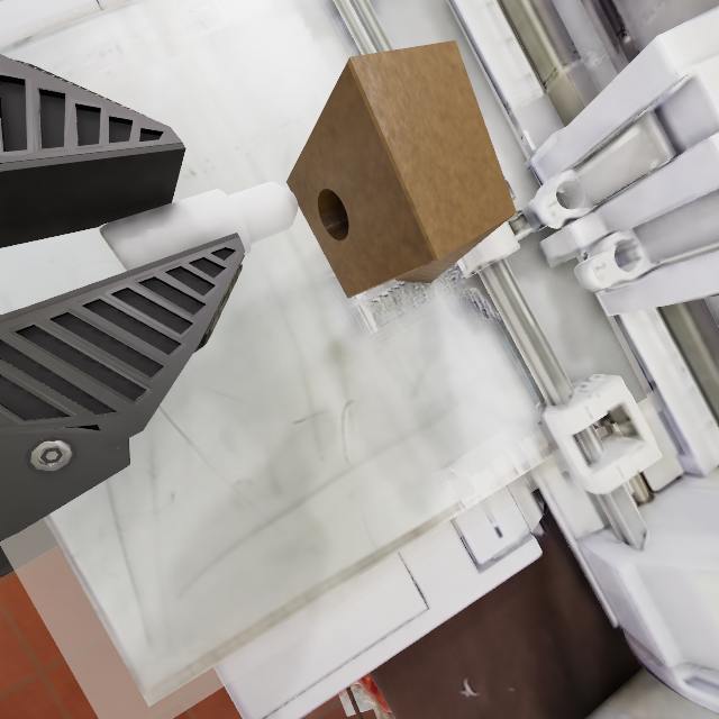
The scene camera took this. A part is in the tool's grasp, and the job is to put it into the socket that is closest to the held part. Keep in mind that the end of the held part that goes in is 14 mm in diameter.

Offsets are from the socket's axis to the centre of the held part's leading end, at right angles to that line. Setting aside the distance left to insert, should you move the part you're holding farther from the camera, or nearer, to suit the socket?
Nearer
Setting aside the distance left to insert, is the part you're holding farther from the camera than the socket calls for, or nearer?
Farther
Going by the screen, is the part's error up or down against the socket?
The error is up on the screen.
